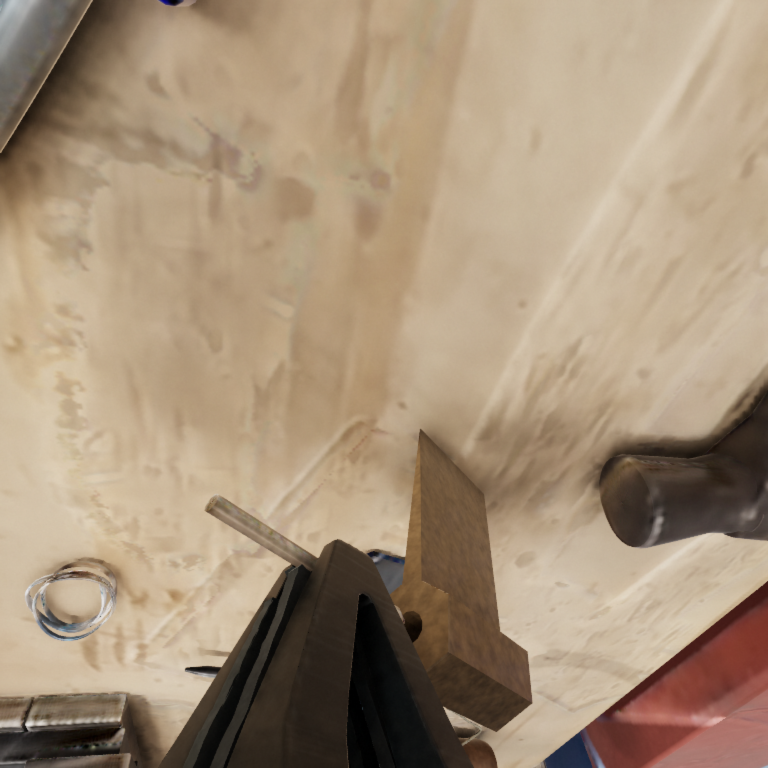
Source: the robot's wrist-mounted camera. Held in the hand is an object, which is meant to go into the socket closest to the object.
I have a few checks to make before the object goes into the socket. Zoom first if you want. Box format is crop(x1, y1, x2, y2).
crop(350, 570, 500, 720)
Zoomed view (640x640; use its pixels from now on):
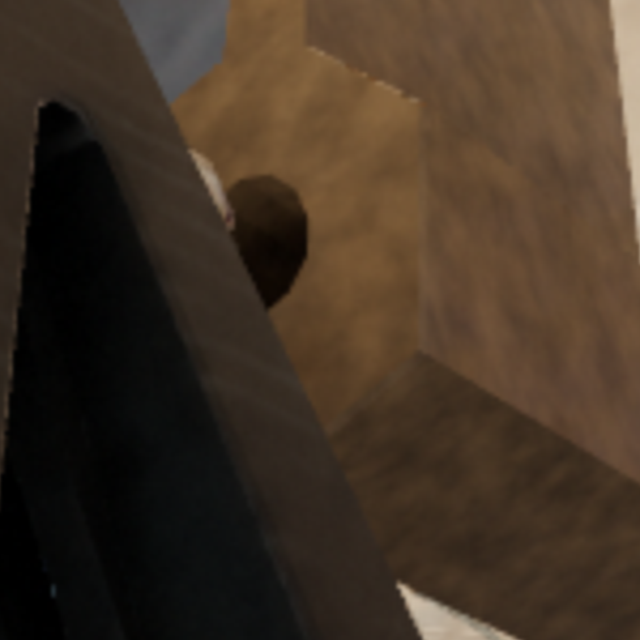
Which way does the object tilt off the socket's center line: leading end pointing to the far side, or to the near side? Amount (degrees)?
Near side, 6.0°
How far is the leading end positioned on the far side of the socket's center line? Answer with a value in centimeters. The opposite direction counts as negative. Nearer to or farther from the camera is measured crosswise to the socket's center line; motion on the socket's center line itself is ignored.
-0.92
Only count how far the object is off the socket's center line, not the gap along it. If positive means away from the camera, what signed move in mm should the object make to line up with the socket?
+9.2 mm
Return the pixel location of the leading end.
(224, 224)
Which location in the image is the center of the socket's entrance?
(250, 245)
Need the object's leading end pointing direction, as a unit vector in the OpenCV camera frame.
[0.64, 0.61, 0.47]
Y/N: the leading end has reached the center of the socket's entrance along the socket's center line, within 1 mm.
No
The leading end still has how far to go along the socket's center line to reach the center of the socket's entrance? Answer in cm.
1.41 cm
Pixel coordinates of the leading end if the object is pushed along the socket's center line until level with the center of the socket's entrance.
(376, 317)
